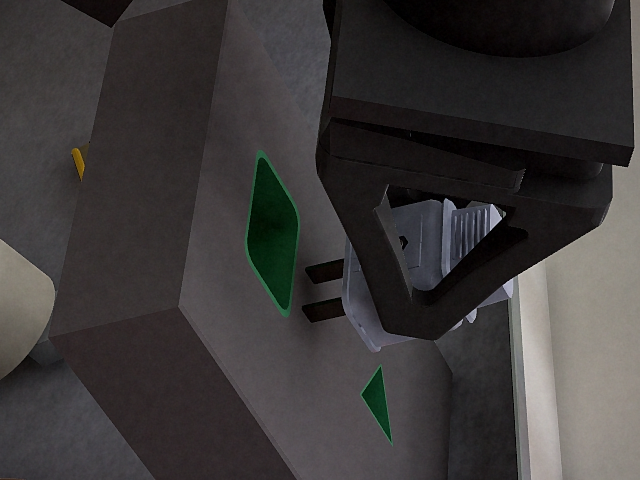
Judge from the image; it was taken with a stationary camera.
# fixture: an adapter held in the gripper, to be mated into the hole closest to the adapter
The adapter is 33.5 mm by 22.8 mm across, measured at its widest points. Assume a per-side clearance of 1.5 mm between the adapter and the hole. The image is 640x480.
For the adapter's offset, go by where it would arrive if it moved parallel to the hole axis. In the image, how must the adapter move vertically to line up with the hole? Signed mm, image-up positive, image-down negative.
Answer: +18 mm
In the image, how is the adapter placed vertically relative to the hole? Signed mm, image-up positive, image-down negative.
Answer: -18 mm
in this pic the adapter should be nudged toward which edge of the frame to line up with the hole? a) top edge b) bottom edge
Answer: a
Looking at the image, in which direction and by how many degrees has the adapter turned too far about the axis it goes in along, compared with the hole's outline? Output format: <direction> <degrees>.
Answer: counterclockwise 3
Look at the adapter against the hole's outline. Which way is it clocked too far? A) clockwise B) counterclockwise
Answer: B
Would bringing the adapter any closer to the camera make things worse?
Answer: No
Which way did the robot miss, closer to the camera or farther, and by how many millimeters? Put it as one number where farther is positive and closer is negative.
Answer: +12 mm
